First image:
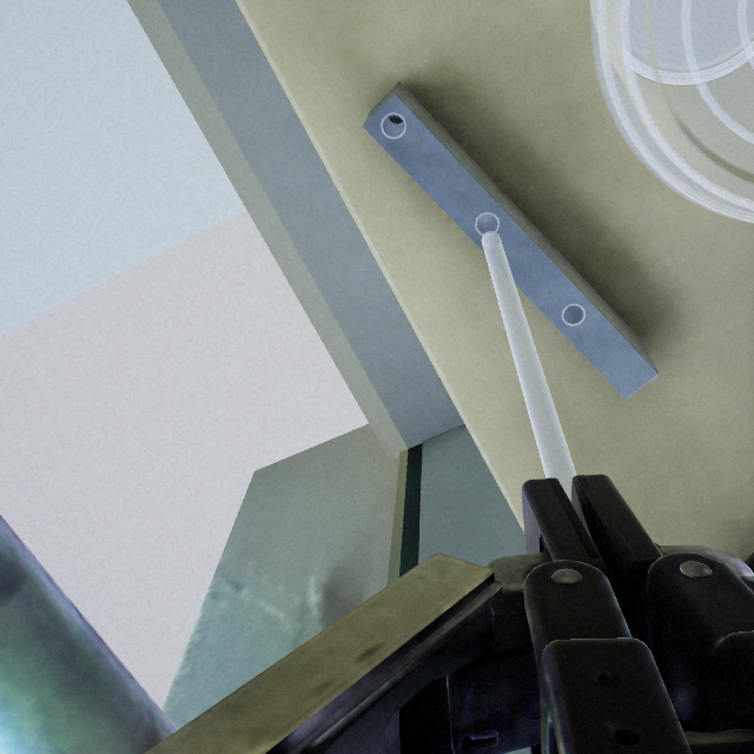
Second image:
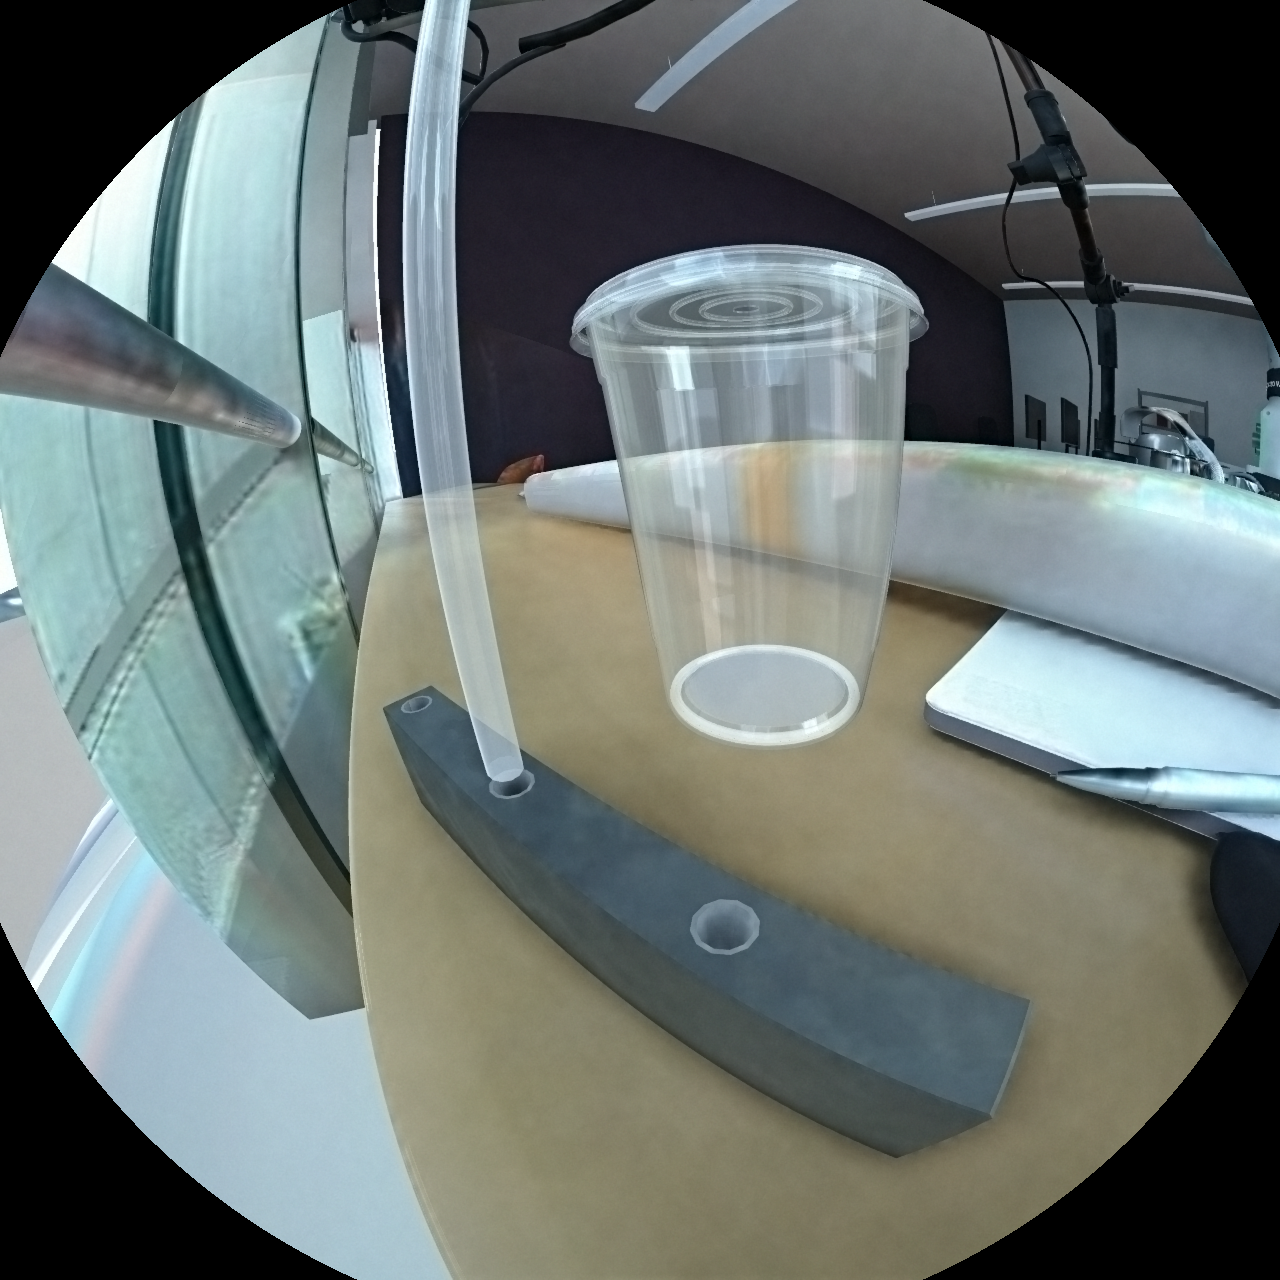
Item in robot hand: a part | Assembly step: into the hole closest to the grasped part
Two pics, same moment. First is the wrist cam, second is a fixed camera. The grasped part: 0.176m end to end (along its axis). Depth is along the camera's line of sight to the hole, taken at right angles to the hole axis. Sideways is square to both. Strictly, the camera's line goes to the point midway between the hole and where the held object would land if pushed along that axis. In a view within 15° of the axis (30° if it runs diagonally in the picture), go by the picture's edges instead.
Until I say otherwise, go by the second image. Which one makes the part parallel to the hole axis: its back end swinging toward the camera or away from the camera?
Away

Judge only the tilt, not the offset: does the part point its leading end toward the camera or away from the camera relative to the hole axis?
Away
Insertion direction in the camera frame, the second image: [0.10, 0.91, 0.39]
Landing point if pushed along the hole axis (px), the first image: [489, 234]
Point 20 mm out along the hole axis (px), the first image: [490, 242]
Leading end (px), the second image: [505, 768]

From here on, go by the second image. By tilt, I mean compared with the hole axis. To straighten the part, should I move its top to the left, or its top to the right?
Top to the left
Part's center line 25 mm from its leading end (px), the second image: [470, 624]
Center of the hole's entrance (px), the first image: [487, 224]
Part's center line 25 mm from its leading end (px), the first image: [500, 272]
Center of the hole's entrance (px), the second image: [511, 783]
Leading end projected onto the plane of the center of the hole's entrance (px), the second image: [514, 796]
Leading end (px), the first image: [490, 239]
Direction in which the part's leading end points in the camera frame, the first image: [0.00, -0.52, 0.85]

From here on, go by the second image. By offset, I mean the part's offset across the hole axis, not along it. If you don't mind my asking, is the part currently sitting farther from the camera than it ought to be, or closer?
closer
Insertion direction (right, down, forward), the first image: [0.07, -0.43, 0.90]
